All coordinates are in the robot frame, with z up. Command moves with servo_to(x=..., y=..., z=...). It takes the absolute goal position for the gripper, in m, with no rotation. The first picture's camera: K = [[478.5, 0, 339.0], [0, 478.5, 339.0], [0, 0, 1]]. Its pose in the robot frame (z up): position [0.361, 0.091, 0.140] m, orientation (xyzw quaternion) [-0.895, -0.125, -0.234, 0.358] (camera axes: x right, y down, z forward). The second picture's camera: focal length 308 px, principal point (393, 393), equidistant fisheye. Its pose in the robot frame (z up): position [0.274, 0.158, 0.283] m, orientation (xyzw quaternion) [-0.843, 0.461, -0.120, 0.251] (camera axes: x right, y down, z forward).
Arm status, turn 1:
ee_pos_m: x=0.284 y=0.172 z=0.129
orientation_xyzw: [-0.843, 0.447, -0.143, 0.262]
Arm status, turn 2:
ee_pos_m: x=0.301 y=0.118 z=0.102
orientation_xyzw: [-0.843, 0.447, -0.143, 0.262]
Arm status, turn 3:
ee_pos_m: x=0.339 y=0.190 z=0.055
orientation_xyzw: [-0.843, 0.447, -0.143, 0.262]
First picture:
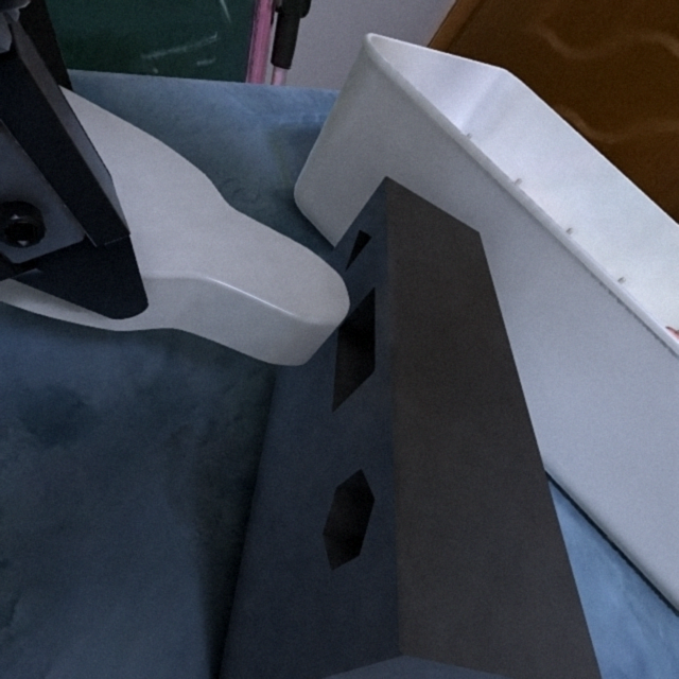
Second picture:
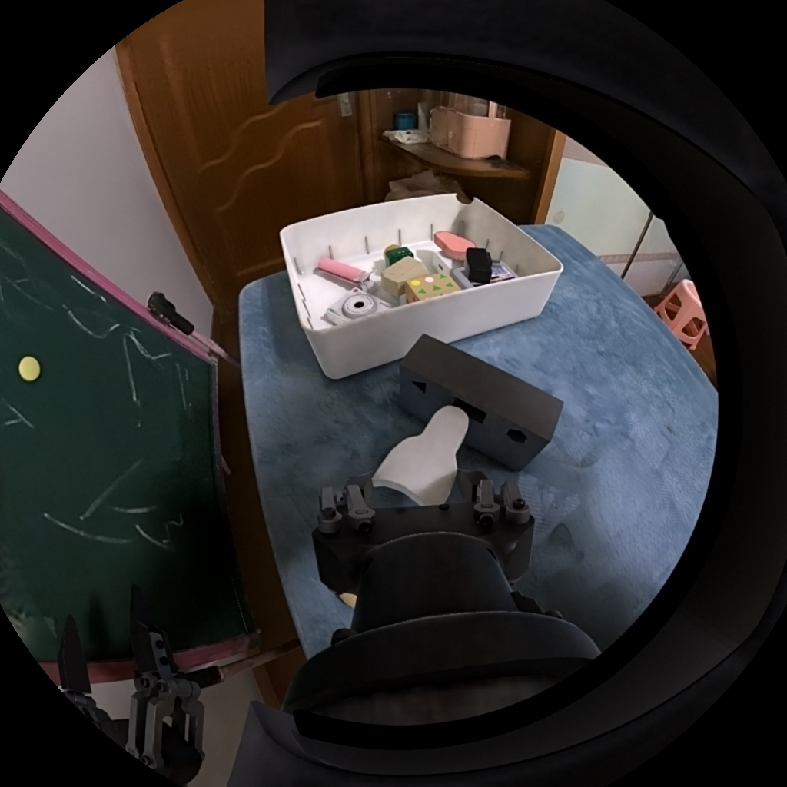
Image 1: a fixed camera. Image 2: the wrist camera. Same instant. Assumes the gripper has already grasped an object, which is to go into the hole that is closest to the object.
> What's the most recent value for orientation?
[-0.843, 0.447, -0.143, 0.262]
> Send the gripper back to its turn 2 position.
servo_to(x=0.301, y=0.118, z=0.102)
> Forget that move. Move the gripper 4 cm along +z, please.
servo_to(x=0.339, y=0.190, z=0.095)
